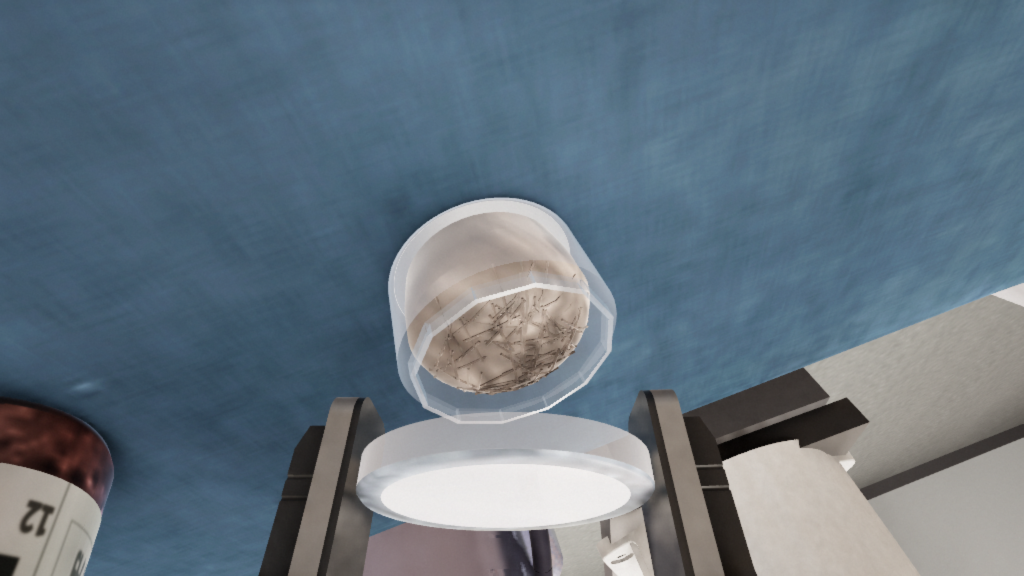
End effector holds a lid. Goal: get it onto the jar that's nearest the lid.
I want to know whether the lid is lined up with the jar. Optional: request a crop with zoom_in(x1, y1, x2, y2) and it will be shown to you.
zoom_in(170, 56, 690, 576)
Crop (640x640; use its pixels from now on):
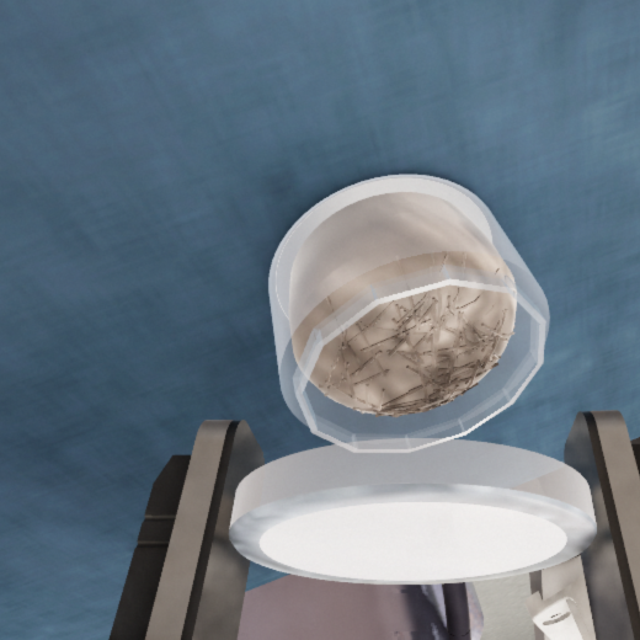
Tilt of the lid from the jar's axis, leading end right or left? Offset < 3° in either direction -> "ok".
Right
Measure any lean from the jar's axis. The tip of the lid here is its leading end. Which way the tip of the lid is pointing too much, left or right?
It points too much to the right.
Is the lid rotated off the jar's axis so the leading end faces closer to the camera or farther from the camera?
Closer
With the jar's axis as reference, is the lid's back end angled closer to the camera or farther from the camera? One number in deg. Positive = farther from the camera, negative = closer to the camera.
8
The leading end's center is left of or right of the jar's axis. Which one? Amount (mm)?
Left, 10.4 mm
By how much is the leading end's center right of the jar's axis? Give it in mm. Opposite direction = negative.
-10.4
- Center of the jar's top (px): [427, 377]
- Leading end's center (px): [413, 506]
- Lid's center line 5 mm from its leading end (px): [413, 536]
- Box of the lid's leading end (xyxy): [235, 438, 589, 549]
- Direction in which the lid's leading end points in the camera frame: [-0.01, -0.80, 0.60]
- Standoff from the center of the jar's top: 26.6 mm
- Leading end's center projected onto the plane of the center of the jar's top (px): [379, 390]
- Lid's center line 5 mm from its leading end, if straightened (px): [421, 533]
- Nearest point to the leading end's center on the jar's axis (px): [469, 489]
